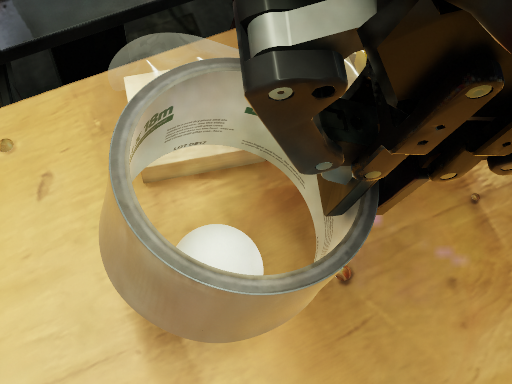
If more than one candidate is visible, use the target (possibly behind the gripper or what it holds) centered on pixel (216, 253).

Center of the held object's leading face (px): (217, 228)
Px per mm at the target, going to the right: 2.5
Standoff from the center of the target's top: 14.3 mm
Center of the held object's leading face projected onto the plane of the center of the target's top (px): (217, 243)
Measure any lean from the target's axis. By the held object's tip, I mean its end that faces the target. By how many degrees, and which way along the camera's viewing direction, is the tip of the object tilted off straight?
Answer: 3° toward the camera
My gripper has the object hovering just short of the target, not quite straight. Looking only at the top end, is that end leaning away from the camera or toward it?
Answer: Away from the camera.
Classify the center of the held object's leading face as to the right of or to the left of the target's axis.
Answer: Right
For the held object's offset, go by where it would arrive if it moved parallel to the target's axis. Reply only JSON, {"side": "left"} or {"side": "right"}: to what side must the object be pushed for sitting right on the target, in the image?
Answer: {"side": "left"}
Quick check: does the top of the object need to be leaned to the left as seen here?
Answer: Yes.
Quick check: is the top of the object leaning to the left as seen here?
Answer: No.
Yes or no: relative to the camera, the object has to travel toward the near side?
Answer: Yes
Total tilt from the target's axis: 12 deg
